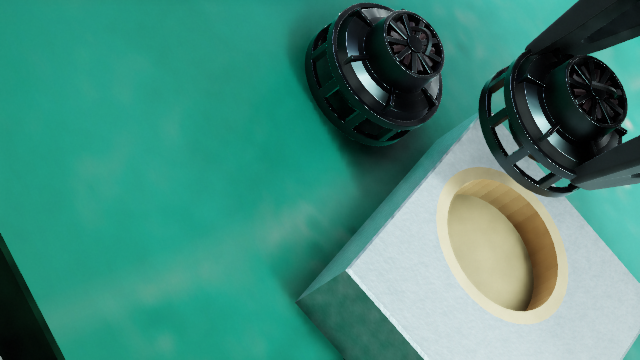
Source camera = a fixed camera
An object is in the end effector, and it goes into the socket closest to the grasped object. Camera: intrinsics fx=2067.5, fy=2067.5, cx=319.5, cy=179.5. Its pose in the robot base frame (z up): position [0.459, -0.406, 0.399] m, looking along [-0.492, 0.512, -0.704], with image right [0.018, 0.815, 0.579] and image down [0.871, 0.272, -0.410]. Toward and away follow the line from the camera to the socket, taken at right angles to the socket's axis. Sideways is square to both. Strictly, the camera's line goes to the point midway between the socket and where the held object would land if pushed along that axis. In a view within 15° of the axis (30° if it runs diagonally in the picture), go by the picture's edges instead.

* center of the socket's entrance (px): (503, 244)
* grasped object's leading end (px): (533, 133)
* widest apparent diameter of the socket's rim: 143 px
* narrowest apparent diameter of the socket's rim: 95 px
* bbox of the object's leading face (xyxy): [478, 69, 587, 197]
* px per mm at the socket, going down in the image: 3.7
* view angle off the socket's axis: 48 degrees
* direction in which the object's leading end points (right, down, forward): [-0.57, 0.41, 0.71]
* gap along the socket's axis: 21 mm
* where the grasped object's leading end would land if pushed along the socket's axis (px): (485, 164)

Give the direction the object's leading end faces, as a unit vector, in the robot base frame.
[0.00, 0.02, -1.00]

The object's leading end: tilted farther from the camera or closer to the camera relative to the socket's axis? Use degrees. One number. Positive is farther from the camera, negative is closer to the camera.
1

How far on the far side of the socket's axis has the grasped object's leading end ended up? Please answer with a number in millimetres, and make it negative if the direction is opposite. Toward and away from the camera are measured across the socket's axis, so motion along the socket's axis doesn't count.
11

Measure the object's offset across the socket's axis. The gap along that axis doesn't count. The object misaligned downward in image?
No

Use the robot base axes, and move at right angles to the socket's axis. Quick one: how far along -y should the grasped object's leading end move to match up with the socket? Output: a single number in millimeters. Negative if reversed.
-5

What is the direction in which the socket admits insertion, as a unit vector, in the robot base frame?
[0.00, 0.00, -1.00]
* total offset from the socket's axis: 24 mm
